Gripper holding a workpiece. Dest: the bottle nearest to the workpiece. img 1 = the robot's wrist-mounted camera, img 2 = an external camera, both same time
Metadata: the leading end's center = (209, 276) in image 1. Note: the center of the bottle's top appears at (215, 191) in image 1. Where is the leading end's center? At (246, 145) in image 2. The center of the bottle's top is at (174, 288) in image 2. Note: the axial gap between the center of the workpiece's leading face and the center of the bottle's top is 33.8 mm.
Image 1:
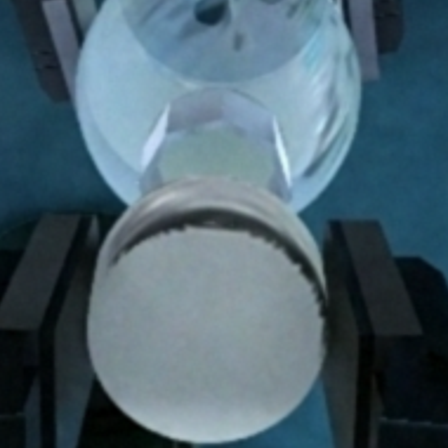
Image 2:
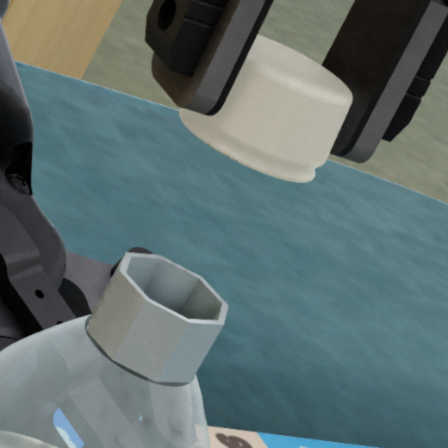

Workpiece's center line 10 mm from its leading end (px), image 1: (209, 306)
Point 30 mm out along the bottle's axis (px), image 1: (211, 279)
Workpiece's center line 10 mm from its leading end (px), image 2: (267, 101)
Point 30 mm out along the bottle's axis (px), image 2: (242, 168)
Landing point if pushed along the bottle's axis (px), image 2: (170, 280)
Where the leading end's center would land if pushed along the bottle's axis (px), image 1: (214, 176)

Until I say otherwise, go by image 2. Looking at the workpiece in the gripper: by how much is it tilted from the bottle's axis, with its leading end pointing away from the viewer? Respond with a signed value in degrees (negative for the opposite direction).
-6

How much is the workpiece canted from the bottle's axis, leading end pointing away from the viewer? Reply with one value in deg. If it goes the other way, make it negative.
-6

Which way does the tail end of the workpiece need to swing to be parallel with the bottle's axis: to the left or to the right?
Right

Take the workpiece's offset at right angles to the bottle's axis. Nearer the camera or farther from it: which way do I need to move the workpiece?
Nearer the camera.
